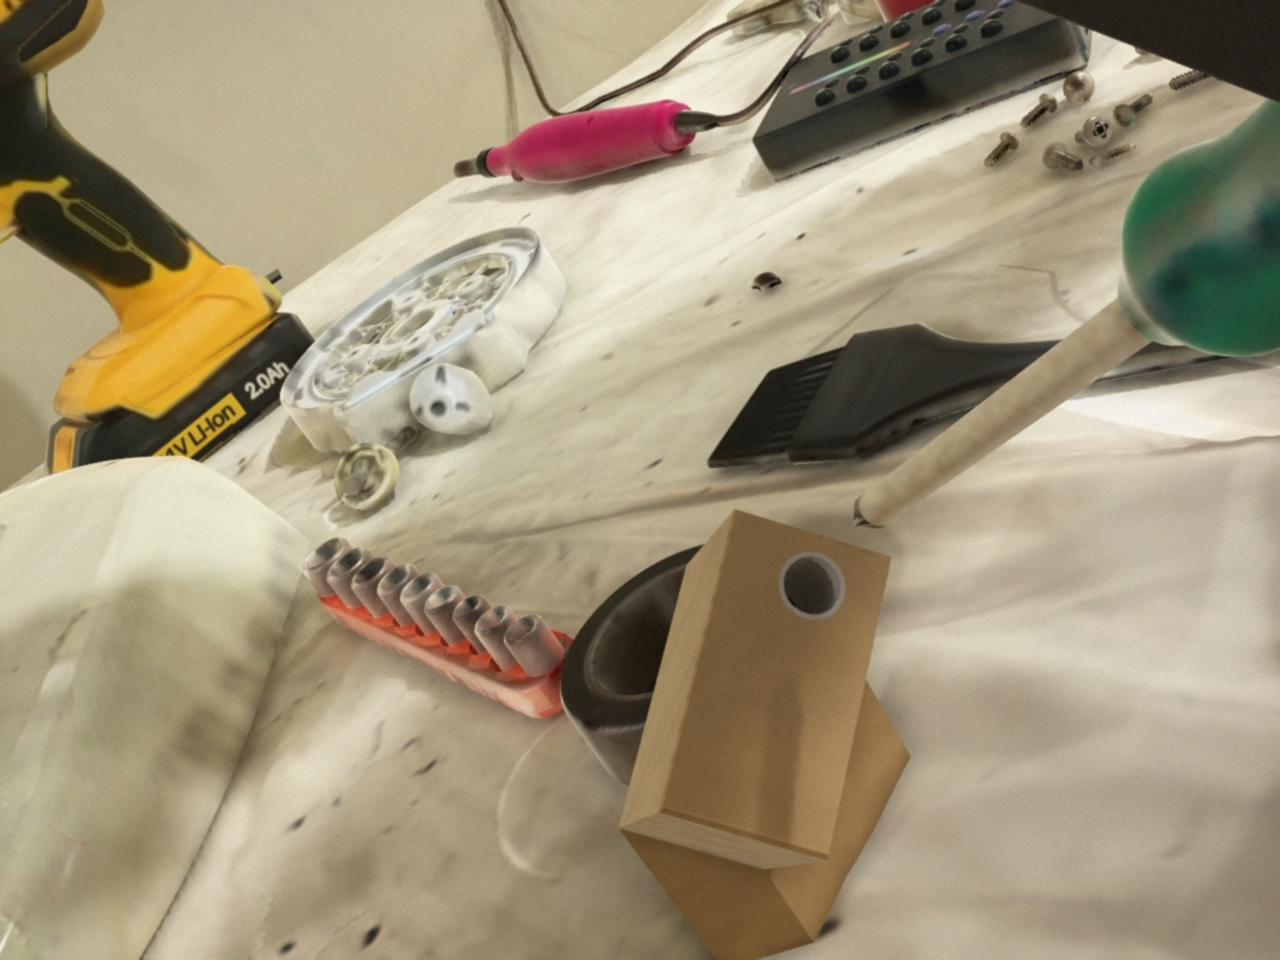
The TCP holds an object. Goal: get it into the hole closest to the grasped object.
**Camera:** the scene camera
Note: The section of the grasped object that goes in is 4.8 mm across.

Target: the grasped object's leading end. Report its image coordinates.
(857, 521)

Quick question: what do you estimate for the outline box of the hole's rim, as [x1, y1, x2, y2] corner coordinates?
[783, 556, 840, 614]

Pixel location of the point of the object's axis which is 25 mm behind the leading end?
(936, 465)

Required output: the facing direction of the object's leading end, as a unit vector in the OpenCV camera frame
[-0.21, 0.28, 0.94]

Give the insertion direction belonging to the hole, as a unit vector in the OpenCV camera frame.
[-0.17, 0.28, 0.94]

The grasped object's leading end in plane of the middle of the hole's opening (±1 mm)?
no

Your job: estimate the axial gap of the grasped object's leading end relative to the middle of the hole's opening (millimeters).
22.7

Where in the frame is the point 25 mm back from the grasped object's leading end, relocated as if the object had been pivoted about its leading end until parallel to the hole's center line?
(925, 464)

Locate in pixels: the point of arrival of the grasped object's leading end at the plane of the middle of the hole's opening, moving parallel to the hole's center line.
(809, 562)

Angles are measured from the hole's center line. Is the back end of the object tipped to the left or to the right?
right

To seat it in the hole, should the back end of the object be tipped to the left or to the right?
left

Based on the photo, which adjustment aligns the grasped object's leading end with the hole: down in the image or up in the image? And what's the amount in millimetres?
3.4 mm down

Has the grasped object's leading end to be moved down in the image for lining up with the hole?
yes
